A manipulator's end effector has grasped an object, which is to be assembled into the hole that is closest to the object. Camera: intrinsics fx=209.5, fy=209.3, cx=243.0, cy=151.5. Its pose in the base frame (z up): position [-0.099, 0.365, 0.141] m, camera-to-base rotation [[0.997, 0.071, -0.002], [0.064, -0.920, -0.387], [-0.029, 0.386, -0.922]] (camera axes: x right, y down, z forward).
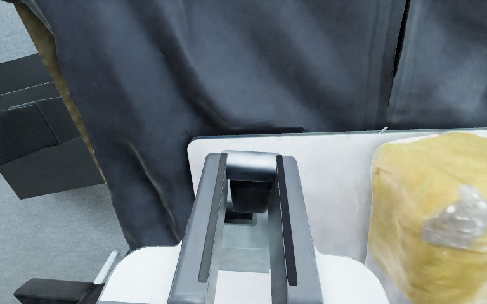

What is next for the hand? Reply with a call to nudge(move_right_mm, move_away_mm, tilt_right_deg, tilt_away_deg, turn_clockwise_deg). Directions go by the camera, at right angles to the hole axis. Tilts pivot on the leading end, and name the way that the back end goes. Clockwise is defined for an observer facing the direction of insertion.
nudge(-5.7, 4.0, 0, 2, -1)
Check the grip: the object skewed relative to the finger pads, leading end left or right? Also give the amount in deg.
right, 3°
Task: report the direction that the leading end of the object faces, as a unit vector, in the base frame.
[0.06, -0.92, -0.39]
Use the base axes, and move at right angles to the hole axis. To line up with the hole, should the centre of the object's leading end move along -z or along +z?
-z
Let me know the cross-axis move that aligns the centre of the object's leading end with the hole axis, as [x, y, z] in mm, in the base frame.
[-5.9, 1.0, -3.5]
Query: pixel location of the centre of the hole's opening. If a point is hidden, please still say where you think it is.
(236, 212)
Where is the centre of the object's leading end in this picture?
(250, 204)
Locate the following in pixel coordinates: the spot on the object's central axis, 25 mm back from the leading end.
(252, 158)
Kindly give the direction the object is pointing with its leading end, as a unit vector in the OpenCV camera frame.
[0.01, 0.70, 0.71]
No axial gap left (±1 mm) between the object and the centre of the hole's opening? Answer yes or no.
no
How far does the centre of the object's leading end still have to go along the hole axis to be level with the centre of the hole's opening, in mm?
13 mm
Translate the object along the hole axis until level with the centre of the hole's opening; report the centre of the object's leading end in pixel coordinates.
(250, 220)
